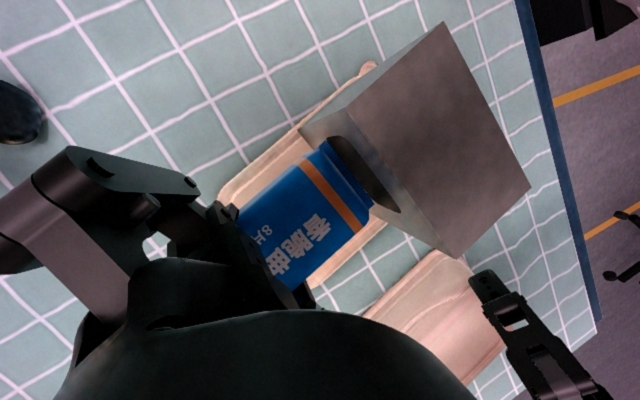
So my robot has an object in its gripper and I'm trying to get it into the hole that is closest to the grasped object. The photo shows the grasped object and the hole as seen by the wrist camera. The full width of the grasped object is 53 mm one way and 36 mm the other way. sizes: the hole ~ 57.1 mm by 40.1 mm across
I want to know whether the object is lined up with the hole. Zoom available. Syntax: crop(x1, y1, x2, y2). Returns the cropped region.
crop(210, 60, 450, 300)
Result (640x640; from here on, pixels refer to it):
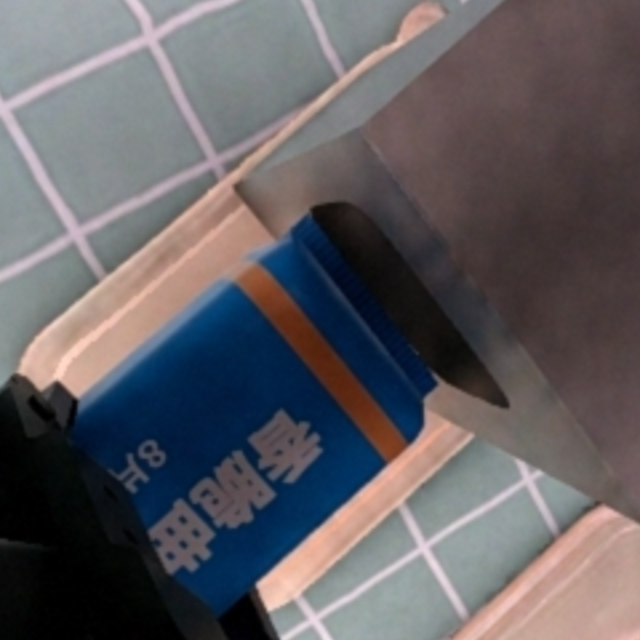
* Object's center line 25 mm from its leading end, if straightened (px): (295, 376)
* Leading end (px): (376, 302)

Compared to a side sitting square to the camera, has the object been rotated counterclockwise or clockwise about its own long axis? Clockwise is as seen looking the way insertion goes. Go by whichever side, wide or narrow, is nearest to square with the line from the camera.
Clockwise
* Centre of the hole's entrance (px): (405, 305)

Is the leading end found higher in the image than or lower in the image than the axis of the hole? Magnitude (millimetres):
4.9 mm higher

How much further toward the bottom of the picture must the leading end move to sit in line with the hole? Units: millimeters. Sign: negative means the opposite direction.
4.9

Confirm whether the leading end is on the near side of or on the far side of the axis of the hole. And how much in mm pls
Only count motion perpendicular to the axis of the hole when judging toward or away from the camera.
Hard to tell from this view: probably between 3.0 mm to the far side and 14.0 mm to the far side. A closer look or another angle would help.
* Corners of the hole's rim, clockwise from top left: (301, 207), (357, 197), (524, 418), (438, 381)
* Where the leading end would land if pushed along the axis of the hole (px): (386, 293)
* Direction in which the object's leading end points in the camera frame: [0.75, -0.66, 0.07]
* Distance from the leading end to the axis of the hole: 6.9 mm
